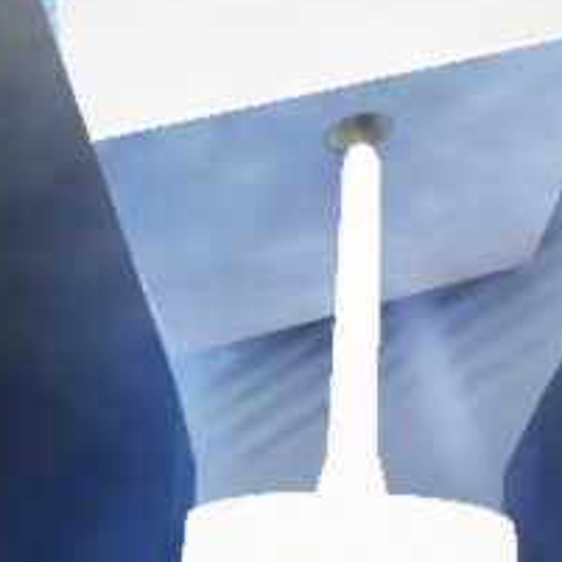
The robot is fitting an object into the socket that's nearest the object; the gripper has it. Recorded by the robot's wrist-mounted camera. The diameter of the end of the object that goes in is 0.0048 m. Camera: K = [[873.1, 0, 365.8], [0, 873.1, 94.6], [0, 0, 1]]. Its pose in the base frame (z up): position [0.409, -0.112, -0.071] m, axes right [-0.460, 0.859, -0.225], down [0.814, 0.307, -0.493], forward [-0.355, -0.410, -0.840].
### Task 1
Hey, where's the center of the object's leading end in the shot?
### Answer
[361, 151]
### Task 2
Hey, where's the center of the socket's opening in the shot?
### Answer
[359, 132]
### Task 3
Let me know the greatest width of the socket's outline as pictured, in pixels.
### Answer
64
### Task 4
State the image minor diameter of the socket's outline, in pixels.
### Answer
32
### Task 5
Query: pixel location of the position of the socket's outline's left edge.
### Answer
[328, 142]
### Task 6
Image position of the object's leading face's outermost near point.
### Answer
[359, 142]
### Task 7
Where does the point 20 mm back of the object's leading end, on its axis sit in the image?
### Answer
[357, 294]
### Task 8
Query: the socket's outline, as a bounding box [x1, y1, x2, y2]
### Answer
[328, 113, 389, 150]
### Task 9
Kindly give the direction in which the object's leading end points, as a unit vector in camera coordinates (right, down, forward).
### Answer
[0.02, -0.81, 0.58]
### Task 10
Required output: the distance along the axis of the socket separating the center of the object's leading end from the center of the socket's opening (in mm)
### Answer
1
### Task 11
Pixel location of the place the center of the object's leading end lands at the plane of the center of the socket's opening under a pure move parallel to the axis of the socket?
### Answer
[360, 146]
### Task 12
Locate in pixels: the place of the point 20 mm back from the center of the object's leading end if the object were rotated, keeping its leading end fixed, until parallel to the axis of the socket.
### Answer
[407, 290]
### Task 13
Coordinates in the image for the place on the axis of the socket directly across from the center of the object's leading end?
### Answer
[360, 137]
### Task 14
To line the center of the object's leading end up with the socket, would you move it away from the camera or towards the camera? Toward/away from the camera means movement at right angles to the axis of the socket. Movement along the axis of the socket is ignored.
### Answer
towards
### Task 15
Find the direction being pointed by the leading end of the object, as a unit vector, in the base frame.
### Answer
[-0.88, -0.47, -0.10]
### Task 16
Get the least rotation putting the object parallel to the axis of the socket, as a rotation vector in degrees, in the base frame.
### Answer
[-4, 4, 17]
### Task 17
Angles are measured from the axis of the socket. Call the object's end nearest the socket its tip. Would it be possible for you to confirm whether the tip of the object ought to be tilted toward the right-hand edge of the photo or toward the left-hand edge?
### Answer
It ought to be tilted toward the left-hand edge.
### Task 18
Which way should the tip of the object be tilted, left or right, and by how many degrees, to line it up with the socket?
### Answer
Left, 16.9 degrees
